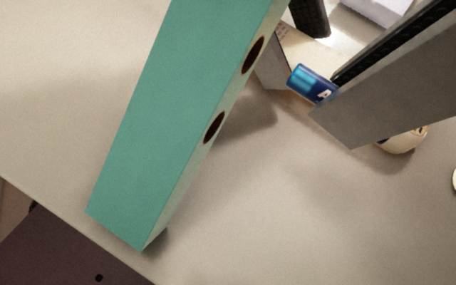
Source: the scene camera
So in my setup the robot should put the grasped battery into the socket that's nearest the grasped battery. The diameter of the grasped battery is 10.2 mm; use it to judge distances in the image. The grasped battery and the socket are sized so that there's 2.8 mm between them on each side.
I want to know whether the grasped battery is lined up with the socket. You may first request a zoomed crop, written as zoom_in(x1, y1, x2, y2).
zoom_in(220, 0, 350, 130)
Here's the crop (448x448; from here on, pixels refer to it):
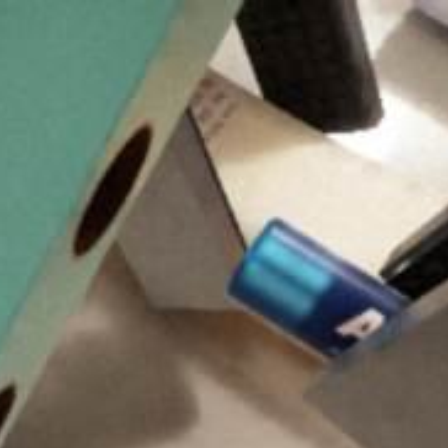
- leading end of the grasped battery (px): (247, 254)
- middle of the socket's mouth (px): (113, 192)
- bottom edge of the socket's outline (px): (77, 256)
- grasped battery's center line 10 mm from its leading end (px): (322, 301)
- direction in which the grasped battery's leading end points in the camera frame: [-0.83, -0.55, 0.10]
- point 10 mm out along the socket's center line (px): (190, 237)
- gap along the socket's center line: 15.8 mm
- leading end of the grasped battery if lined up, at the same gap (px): (235, 264)
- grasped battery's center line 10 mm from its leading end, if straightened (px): (324, 299)
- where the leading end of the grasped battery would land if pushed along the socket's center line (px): (129, 185)
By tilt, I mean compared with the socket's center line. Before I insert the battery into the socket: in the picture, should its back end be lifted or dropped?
Lifted
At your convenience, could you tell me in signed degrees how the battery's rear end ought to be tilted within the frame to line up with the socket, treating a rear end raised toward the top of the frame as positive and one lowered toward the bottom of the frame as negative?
+1.7°
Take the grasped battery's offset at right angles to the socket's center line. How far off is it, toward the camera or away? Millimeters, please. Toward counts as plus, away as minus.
-6.0 mm
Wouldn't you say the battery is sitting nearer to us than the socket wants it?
No
